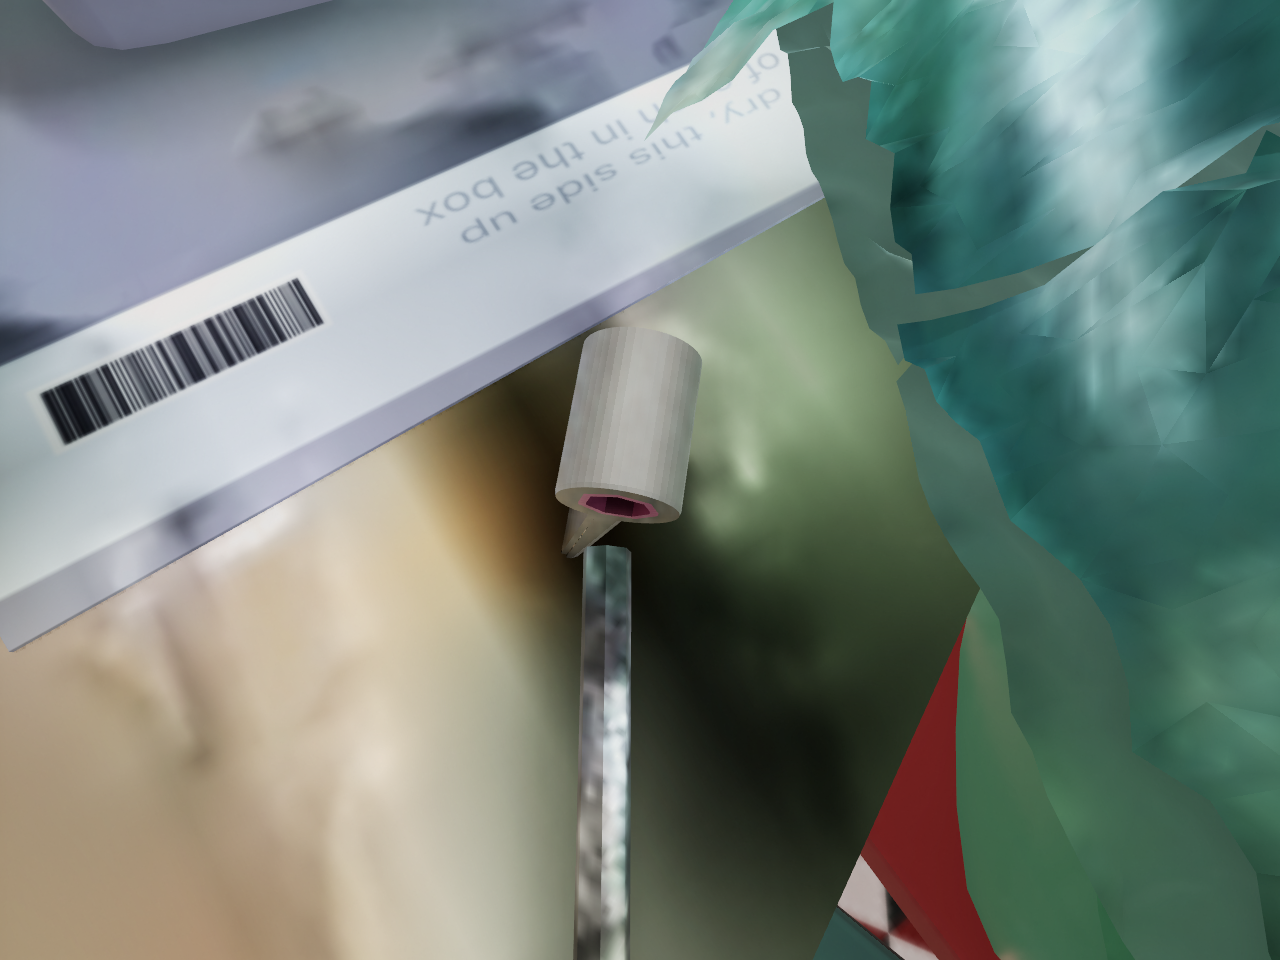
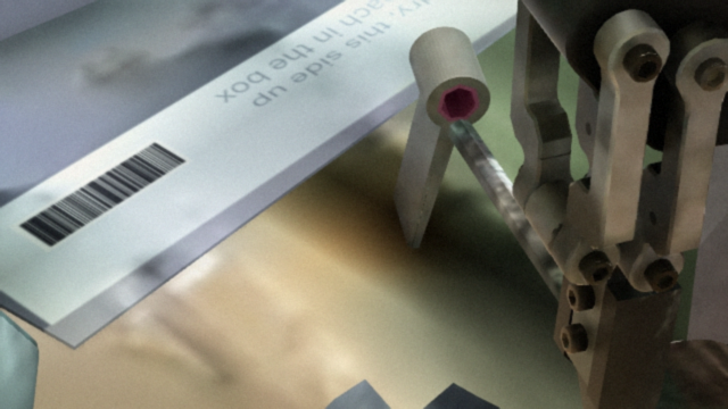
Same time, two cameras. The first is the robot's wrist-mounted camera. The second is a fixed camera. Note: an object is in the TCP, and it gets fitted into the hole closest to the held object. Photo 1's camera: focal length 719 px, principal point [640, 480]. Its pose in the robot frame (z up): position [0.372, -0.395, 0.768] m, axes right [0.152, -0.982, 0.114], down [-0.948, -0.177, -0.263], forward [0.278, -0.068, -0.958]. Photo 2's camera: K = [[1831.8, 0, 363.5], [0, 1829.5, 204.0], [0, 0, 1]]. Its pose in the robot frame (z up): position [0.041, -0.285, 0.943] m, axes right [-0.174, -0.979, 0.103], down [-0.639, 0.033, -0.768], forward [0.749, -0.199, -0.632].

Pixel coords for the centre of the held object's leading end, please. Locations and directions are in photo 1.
[607, 549]
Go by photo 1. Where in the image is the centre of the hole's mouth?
[617, 506]
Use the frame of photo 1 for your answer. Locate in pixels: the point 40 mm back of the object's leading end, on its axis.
[601, 883]
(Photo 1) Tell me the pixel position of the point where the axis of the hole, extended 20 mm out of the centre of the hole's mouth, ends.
[591, 663]
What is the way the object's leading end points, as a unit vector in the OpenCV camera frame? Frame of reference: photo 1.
[0.01, -0.96, 0.27]
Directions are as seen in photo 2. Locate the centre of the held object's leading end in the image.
[459, 129]
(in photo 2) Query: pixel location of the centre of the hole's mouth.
[458, 103]
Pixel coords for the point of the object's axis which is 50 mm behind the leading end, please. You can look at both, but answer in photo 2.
[536, 258]
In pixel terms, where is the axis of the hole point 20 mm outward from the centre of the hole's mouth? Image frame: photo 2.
[476, 152]
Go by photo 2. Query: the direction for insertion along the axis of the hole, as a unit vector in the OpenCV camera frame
[-0.17, -0.64, 0.75]
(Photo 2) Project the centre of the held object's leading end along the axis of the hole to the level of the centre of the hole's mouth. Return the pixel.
[455, 117]
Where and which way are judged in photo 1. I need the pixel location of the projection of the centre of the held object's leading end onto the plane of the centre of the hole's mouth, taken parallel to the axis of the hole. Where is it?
[613, 513]
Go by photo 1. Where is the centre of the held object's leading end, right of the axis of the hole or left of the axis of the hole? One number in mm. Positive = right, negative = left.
-0.4
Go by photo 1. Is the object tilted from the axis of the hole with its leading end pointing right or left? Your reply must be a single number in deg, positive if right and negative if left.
-8.4
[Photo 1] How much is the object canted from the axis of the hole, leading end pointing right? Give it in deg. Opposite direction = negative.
-8.4
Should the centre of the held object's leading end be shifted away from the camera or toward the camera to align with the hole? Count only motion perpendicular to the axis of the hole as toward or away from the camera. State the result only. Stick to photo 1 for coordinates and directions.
toward
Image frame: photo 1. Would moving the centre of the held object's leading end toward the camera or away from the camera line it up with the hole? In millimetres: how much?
toward, 4.3 mm
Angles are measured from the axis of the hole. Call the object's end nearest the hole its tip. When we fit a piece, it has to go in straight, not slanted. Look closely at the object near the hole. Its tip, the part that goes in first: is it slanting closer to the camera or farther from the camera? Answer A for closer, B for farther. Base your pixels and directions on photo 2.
A
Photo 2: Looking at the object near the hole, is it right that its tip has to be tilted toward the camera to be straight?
No
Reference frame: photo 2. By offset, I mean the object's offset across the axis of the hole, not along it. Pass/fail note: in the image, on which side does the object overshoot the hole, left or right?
Left
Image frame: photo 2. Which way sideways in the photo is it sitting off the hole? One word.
left
